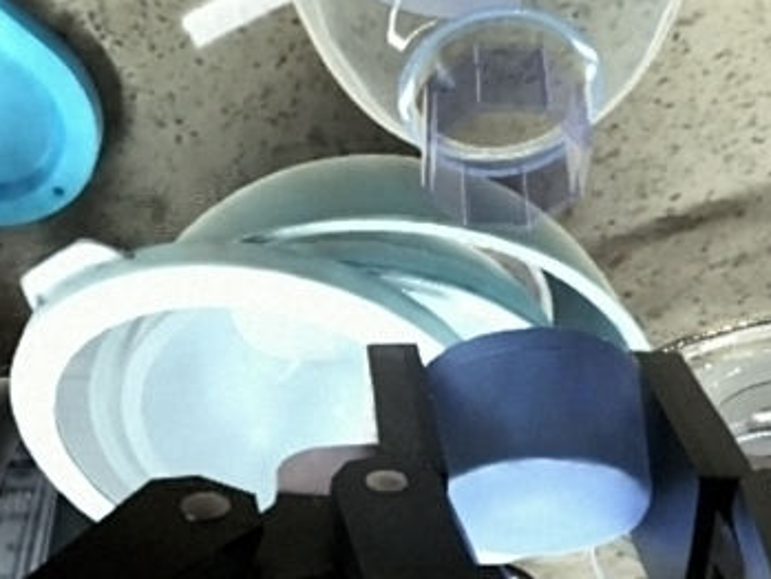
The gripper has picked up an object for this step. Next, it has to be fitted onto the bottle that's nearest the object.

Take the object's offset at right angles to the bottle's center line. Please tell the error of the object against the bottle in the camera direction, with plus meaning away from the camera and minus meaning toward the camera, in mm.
+13.4 mm
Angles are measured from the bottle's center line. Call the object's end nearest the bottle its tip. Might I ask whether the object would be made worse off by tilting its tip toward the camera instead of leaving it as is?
Yes
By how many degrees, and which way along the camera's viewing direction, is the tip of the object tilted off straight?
9° toward the camera
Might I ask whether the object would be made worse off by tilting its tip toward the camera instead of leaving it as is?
Yes
